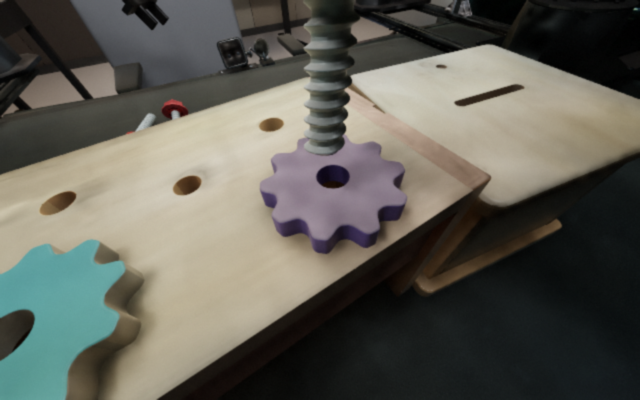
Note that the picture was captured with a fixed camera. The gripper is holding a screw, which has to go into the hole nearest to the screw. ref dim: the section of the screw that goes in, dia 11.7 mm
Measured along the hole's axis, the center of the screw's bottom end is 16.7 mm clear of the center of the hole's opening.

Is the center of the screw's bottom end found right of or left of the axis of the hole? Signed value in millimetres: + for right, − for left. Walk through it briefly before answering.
Lower end at [322, 149], hole at [332, 176]
Gap along the axis ≈ 16.7 mm
Pushed straight in, it lands at [324, 188]
Its miss has a component of 9.2 px left
Scale that way ≈ 2.82 px/mm
Offset = 9.2 / 2.82 = 3.3 mm
Answer: -3.3
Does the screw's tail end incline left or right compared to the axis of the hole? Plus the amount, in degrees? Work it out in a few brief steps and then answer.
Lower end at [322, 149]
30 mm back along its center line: [329, 20]
If it were straight, that would be at [315, 25]
The difference has a component of 13.6 px right
At about 4.99 px/mm, that's 13.6 / 4.99 = 2.7 mm
Its tail end leans asin(2.7 / 30) = 5° that way, so its lower end points left
Answer: 5° right
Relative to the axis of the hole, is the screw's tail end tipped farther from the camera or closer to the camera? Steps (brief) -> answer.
If it were straight, the screw would be seen about 52° from end-on
It's seen about 61° from end-on
Its tail end leans 61 - 52 = 9° farther from the camera, so its lower end points closer to the camera
Answer: Farther
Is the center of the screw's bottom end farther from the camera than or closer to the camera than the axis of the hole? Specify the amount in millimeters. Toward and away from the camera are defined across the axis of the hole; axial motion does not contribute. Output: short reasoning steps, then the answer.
Lower end at [322, 149], hole at [332, 176]
Gap along the axis ≈ 16.7 mm
Pushed straight in, it lands at [324, 188]
Its miss has a component of 12.0 px closer to the camera
Scale that way ≈ 2.03 px/mm
Offset = 12.0 / 2.03 = 5.9 mm
Answer: 5.9 mm closer
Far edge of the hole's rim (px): [332, 164]
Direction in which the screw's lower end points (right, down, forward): [-0.04, 0.75, 0.66]
